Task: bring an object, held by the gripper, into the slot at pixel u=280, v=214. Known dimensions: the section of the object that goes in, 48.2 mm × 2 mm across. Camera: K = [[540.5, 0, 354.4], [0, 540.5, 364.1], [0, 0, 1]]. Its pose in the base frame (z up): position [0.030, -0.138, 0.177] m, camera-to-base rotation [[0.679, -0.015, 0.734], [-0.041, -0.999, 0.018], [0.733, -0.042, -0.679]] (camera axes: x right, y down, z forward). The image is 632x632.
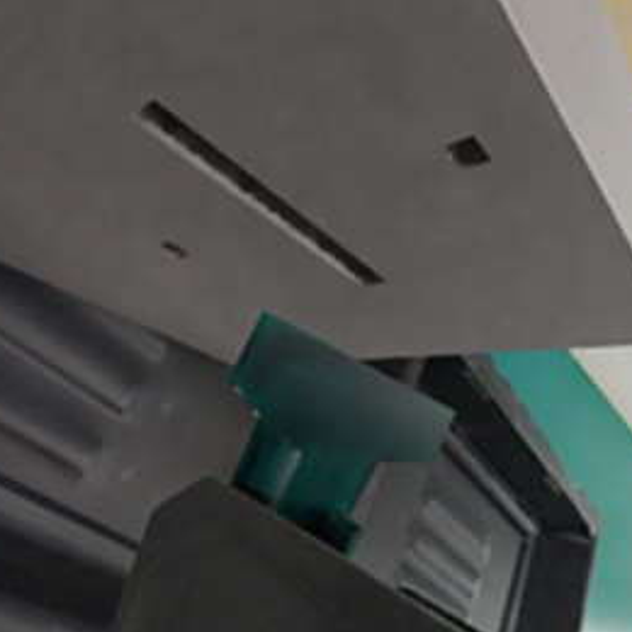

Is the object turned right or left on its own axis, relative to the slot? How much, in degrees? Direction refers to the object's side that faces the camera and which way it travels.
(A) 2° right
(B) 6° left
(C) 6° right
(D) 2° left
B

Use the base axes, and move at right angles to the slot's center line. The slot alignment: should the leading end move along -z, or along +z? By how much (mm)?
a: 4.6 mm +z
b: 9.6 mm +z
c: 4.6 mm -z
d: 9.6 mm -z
d

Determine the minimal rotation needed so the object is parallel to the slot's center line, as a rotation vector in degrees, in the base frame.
[-20, 8, -2]

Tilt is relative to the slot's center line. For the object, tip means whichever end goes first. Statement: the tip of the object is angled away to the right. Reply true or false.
true

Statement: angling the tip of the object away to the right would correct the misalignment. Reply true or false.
false

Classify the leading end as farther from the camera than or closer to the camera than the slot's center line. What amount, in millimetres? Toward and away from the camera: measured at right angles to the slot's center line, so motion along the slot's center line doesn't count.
6.1 mm farther

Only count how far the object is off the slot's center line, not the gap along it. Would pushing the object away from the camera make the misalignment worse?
Yes

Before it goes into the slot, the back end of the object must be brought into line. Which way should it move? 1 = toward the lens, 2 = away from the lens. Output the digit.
1

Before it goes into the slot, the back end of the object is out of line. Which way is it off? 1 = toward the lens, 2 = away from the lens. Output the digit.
2

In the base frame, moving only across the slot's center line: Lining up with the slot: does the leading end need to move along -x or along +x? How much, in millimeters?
19.4 mm -x

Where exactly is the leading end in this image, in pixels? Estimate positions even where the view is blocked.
(375, 365)

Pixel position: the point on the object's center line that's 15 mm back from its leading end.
(337, 441)

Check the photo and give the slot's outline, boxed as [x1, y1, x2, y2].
[128, 99, 387, 286]

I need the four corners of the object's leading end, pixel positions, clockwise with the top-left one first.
(263, 310), (268, 312), (458, 405), (451, 402)

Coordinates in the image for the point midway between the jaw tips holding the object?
(296, 551)

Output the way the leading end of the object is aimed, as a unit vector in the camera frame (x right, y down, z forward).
[0.44, -0.90, -0.01]

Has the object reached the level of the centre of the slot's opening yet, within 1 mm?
No

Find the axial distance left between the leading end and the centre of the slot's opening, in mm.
20.3

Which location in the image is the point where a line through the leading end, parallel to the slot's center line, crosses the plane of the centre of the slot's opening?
(396, 262)
